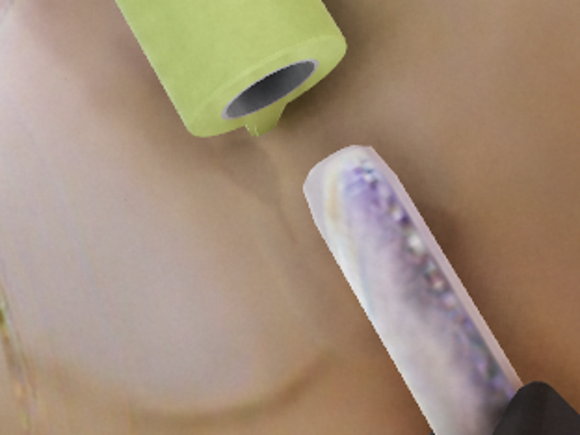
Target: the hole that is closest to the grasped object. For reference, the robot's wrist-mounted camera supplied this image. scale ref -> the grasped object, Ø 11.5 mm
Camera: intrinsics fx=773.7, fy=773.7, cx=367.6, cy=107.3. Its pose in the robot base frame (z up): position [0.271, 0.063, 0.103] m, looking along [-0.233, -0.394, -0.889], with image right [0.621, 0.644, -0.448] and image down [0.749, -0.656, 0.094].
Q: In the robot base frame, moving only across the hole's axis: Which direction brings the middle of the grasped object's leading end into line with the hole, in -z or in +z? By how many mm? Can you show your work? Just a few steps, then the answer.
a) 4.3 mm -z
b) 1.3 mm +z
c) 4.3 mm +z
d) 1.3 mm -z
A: Move right ≈ -2.3 mm, along [0.13, 0.85, -0.51]
Move away from the camera ≈ 2.9 mm, along [-0.08, -0.50, -0.86]
z: -2.3 × -0.51 + 2.9 × -0.86 = -1.3 mm
Answer: d
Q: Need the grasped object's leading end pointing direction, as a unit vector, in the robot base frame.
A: [-0.99, 0.12, -0.06]
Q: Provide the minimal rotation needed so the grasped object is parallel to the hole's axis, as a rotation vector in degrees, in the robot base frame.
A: [1, 4, -2]
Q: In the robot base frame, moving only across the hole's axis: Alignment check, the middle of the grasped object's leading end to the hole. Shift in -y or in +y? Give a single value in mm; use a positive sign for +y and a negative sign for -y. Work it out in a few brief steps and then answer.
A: Move right ≈ -2.3 mm, along [0.13, 0.85, -0.51]
Move away from the camera ≈ 2.9 mm, along [-0.08, -0.50, -0.86]
y: -2.3 × 0.85 + 2.9 × -0.5 = -3.4 mm
Answer: -3.4
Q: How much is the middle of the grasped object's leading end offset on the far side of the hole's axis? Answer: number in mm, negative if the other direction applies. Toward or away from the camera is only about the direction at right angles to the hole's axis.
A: -2.9
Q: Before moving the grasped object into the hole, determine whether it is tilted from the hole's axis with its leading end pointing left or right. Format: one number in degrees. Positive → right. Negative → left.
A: 0
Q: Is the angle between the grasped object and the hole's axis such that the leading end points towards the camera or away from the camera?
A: away
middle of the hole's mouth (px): (270, 89)
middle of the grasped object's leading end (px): (333, 160)
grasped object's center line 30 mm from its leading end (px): (461, 378)
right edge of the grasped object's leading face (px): (367, 139)
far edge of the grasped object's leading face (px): (336, 167)
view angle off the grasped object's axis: 78 deg
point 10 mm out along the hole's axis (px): (309, 154)
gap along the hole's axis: 12.6 mm
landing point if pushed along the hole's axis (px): (283, 76)
